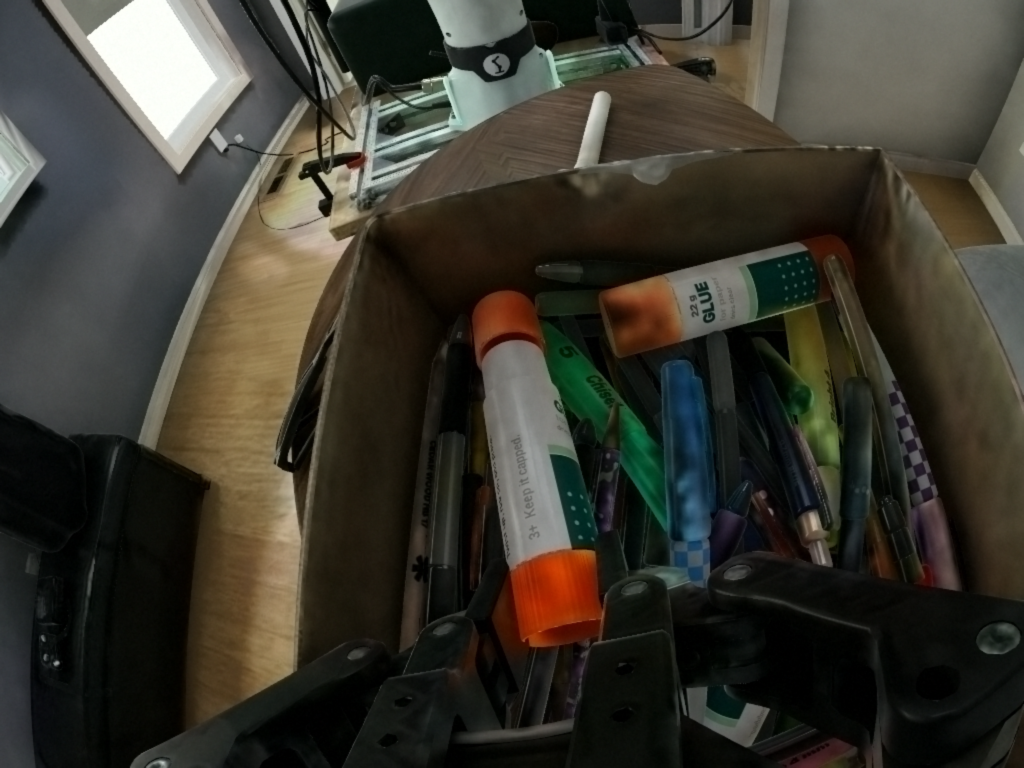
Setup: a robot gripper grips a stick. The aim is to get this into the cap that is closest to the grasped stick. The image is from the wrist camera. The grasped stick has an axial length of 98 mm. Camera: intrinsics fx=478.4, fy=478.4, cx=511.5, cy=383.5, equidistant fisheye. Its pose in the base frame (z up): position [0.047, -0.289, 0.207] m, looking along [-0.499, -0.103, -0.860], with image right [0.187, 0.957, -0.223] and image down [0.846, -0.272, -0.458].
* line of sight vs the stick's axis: 45 deg
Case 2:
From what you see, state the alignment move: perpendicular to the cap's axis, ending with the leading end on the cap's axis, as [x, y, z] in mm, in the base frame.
[-0.3, 0.2, 1.5]
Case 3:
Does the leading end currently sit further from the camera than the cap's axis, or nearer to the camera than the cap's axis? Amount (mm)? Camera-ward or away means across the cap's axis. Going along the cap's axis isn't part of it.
further, 2 mm
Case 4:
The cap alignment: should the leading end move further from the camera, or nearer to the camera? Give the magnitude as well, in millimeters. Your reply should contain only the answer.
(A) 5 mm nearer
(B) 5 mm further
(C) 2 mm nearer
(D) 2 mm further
C
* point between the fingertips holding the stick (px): (563, 575)
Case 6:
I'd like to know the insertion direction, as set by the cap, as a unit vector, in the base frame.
[-0.97, 0.00, -0.22]
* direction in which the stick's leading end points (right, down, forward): [-0.15, -0.72, 0.68]
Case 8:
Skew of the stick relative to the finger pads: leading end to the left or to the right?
left
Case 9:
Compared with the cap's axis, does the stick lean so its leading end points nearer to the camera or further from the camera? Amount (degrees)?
0 deg
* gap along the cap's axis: 2 mm
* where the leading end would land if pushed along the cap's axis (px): (512, 359)
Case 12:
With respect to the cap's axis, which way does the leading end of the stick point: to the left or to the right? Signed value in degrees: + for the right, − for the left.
-1
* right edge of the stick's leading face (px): (544, 357)
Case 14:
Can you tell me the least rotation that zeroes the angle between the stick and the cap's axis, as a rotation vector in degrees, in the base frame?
[0, 0, -1]
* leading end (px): (513, 364)
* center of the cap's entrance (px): (511, 356)
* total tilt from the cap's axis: 1 deg
